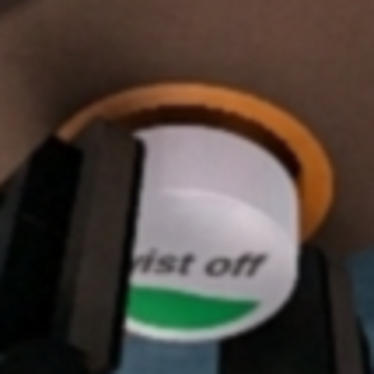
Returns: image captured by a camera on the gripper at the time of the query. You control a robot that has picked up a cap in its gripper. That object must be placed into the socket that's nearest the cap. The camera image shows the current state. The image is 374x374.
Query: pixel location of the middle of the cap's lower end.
(185, 207)
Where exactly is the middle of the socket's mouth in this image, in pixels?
(187, 190)
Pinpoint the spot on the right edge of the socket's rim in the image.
(305, 197)
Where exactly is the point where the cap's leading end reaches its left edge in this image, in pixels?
(73, 201)
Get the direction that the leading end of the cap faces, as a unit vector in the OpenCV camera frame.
[0.01, -0.64, 0.77]
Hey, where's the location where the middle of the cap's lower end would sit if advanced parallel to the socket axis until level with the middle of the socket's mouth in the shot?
(187, 189)
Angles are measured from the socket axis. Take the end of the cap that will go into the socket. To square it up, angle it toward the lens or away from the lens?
Toward the lens
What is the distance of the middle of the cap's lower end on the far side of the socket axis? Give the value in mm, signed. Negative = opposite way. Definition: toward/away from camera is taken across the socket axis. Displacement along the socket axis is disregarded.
0
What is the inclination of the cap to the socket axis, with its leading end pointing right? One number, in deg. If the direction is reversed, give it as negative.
-0.3
